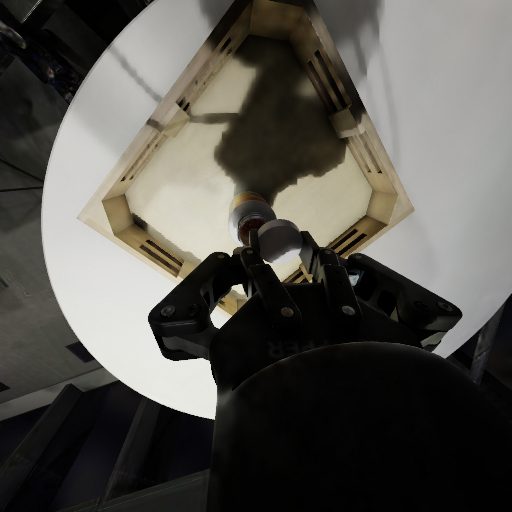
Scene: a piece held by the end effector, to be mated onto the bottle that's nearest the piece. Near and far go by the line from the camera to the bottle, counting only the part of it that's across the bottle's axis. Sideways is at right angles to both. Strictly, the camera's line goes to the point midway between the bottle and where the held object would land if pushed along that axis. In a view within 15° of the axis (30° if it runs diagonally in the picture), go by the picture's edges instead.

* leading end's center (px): (277, 239)
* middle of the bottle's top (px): (255, 234)
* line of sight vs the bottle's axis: 21.2 deg
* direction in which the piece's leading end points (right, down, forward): [-0.04, -0.62, 0.78]

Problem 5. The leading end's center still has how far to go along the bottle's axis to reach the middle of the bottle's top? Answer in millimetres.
Hard to tell from this far: probably 6 to 26 mm. A closer look would settle it.
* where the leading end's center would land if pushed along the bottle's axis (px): (273, 230)
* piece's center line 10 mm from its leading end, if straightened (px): (280, 243)

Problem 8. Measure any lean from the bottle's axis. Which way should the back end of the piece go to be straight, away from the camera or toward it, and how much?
Toward the camera, 9.3 degrees.

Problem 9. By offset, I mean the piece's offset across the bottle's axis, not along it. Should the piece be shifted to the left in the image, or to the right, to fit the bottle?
It should be shifted to the left.

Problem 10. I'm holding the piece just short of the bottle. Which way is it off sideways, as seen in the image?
Right.

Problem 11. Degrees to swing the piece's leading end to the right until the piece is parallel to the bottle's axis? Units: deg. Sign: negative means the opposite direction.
-7.9

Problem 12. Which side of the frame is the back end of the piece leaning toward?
Left
